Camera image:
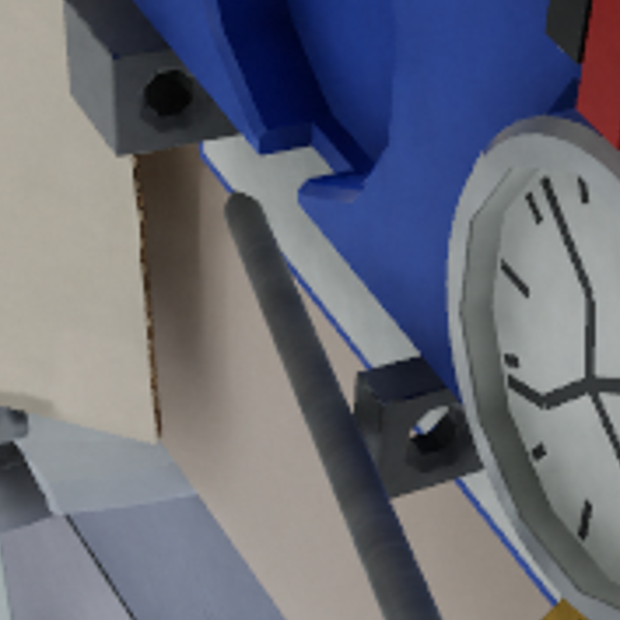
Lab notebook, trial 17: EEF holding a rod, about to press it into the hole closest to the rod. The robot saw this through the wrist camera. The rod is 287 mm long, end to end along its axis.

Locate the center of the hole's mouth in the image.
(173, 99)
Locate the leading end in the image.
(236, 196)
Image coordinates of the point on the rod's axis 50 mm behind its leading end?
(317, 391)
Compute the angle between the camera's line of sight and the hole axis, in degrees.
38 deg
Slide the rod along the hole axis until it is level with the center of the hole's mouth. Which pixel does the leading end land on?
(196, 145)
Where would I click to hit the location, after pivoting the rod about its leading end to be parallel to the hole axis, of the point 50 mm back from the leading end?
(422, 433)
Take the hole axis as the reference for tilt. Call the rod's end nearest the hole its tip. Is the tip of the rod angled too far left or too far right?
Too far right
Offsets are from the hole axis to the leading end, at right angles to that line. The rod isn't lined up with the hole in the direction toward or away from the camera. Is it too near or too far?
Too far
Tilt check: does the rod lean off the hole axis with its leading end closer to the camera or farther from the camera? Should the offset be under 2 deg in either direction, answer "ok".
Farther
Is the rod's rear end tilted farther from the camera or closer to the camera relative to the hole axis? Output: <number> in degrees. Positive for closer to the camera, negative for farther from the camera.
16
